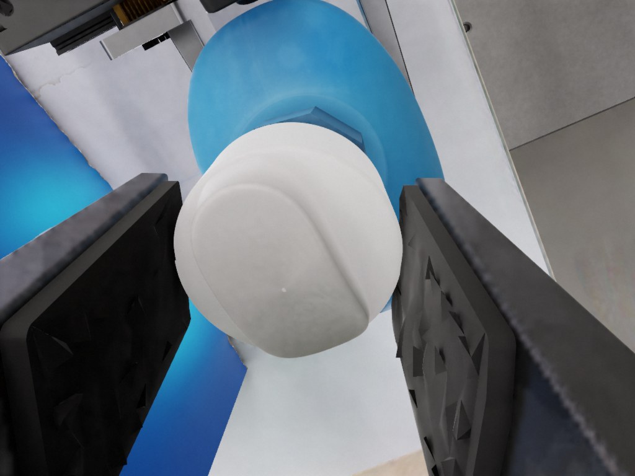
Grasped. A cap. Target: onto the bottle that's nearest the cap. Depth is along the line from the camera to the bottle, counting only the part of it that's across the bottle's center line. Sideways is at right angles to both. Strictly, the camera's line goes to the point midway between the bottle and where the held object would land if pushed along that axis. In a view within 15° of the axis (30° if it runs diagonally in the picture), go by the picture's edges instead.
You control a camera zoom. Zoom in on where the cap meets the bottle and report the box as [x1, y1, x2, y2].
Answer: [80, 0, 450, 370]
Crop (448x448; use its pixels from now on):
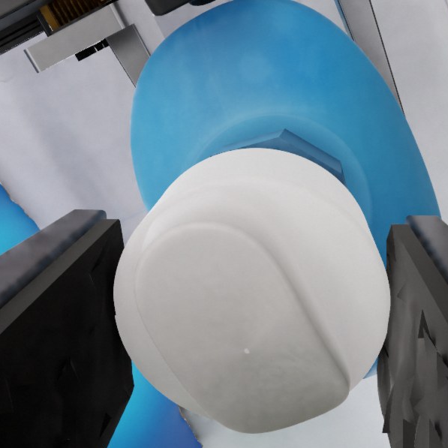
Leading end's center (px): (258, 261)
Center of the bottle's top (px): (268, 228)
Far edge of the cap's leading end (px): (223, 354)
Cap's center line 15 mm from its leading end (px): (252, 310)
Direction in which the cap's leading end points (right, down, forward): [0.01, -0.42, 0.91]
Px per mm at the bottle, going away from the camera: 6.5
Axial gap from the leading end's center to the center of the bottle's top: 7.8 mm
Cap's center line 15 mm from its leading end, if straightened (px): (244, 299)

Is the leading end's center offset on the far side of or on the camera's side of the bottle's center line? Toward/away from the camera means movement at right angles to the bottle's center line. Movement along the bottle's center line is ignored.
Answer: Far side

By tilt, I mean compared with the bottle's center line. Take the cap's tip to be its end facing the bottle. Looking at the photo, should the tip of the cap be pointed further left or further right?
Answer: It should be pointed further right.

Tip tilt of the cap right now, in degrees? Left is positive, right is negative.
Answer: +5°

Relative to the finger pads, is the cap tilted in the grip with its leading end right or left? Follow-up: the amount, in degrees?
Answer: 0 degrees

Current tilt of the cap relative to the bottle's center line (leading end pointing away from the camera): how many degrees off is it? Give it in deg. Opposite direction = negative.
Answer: -4

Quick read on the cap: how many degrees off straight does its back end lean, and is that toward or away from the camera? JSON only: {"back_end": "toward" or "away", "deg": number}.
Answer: {"back_end": "away", "deg": 4}
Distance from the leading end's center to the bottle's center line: 2.8 mm
